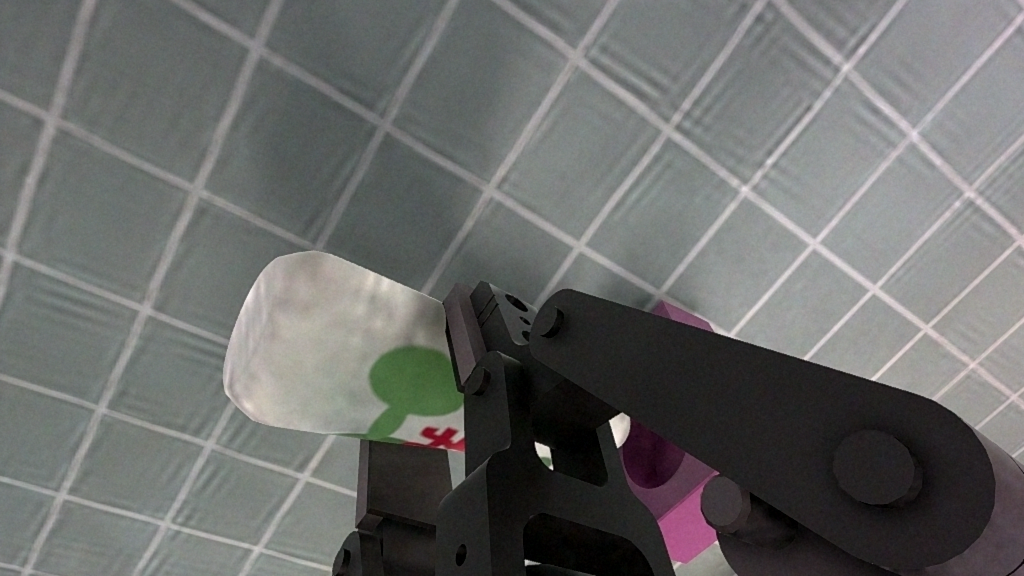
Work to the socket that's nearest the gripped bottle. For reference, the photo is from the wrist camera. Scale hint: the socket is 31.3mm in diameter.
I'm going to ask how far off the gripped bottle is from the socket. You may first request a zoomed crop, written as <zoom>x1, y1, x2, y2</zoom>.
<zoom>290, 76, 790, 576</zoom>
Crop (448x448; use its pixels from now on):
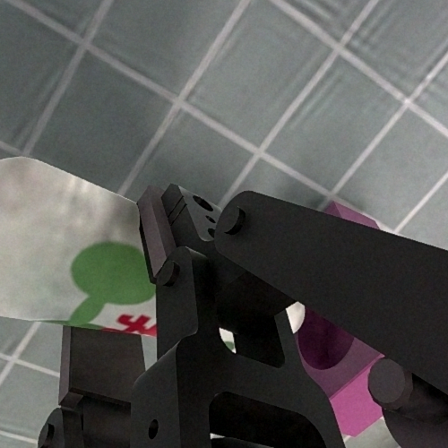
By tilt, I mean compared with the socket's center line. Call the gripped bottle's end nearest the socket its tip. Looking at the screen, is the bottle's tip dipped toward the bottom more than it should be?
No
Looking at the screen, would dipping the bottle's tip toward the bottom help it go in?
Yes
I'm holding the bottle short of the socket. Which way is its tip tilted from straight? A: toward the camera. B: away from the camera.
B
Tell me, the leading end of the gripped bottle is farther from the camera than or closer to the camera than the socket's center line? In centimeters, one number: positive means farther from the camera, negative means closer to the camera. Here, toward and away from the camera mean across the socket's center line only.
1.3
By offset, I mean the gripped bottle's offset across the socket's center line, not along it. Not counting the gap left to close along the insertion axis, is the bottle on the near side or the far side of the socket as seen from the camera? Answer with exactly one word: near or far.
far
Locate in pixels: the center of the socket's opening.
[325, 324]
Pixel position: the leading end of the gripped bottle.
[287, 312]
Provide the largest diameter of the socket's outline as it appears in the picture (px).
90
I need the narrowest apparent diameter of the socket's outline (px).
58
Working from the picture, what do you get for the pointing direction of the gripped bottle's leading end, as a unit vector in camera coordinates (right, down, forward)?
[0.74, 0.33, 0.58]
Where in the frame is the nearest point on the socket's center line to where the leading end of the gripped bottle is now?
[308, 317]
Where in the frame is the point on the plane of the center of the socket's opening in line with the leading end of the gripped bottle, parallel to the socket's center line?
[303, 318]
